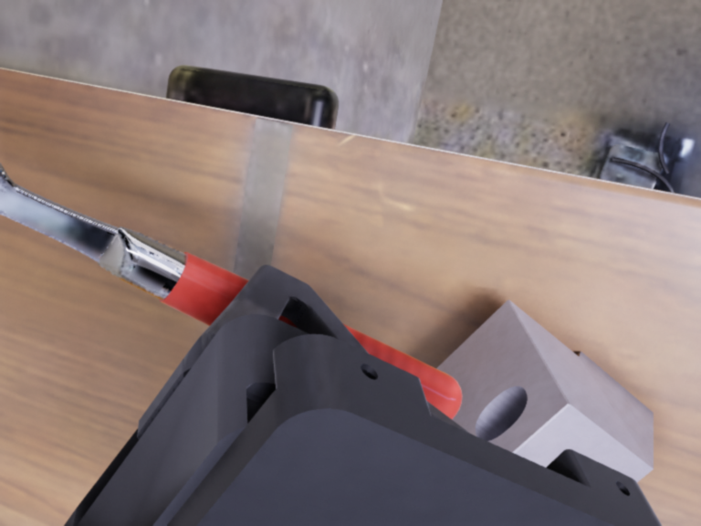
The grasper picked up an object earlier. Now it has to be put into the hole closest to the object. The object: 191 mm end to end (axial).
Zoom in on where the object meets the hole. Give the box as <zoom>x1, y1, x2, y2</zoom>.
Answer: <zoom>380, 316, 590, 526</zoom>
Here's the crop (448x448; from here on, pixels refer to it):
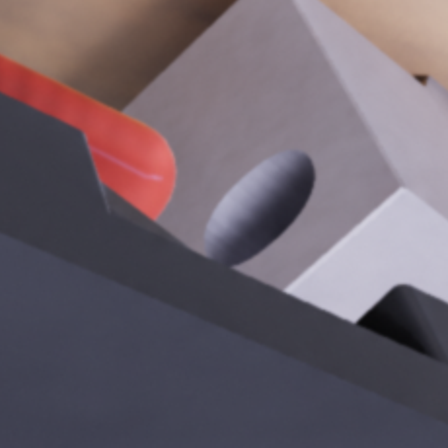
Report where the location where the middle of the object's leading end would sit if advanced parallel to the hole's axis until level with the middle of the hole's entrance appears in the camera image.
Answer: (242, 266)
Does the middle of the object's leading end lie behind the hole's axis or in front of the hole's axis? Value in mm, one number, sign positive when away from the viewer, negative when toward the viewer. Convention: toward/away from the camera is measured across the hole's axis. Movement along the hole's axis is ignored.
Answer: -4.3
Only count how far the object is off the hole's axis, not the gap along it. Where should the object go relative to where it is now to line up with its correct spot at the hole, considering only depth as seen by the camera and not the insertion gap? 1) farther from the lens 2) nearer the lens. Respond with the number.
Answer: 1
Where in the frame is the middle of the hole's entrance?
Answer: (258, 208)
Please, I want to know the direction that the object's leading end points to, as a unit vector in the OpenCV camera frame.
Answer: [0.79, 0.44, 0.42]
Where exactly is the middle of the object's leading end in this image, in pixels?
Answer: (151, 201)
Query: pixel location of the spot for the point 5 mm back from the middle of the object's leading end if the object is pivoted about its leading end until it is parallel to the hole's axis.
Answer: (124, 182)
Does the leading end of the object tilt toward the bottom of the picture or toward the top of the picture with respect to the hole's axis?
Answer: up
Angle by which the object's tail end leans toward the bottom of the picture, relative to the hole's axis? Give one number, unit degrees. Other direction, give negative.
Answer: 8
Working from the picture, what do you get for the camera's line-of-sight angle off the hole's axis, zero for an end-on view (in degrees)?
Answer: 54 degrees
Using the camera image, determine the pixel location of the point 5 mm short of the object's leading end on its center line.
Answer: (123, 187)
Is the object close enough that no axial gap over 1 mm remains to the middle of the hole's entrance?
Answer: no
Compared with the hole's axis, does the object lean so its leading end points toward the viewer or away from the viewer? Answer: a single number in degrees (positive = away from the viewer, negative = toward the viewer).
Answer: 4
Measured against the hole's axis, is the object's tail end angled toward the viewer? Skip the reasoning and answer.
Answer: yes
